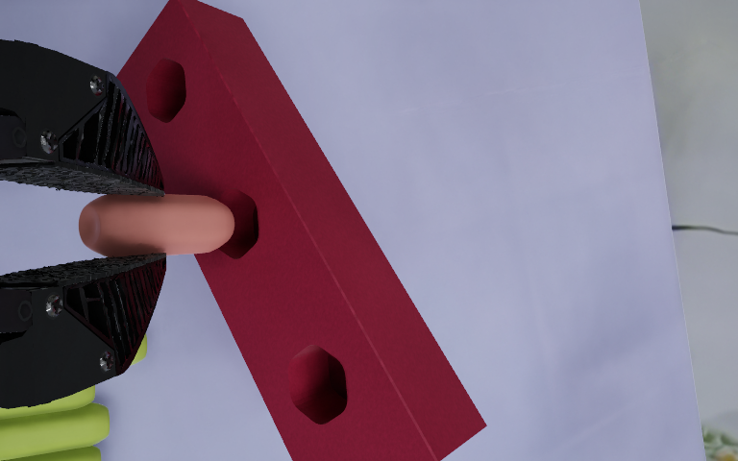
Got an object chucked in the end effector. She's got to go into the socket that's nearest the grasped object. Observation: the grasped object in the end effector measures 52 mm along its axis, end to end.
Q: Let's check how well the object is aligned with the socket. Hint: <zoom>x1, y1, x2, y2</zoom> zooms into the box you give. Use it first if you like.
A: <zoom>30, 120, 320, 410</zoom>
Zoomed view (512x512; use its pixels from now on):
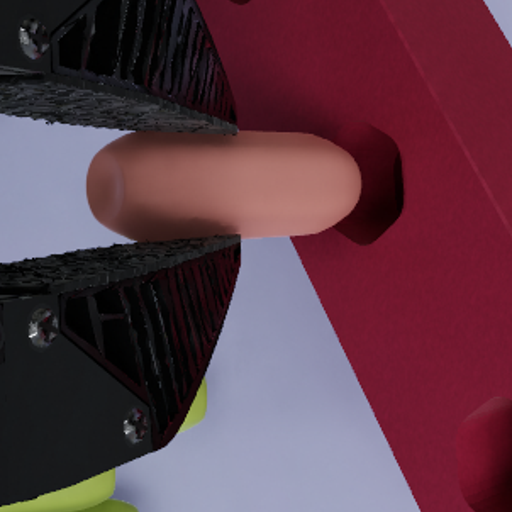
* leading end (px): (340, 183)
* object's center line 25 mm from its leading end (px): (240, 184)
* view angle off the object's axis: 48 deg
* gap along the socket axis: 1.8 mm
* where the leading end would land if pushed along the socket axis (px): (347, 183)

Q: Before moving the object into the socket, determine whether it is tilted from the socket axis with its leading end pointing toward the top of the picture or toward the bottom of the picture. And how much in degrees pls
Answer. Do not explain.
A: 1 deg up

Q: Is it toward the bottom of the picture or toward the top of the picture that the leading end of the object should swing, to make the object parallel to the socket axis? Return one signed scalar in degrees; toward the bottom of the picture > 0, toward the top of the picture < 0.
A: +1

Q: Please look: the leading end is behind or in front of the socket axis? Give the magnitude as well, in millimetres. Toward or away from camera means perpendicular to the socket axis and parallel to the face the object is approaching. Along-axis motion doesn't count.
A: 3.9 mm behind

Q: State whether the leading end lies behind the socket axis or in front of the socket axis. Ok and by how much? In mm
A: 3.9 mm behind

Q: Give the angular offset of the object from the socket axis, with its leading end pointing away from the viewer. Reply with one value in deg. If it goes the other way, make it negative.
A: -1
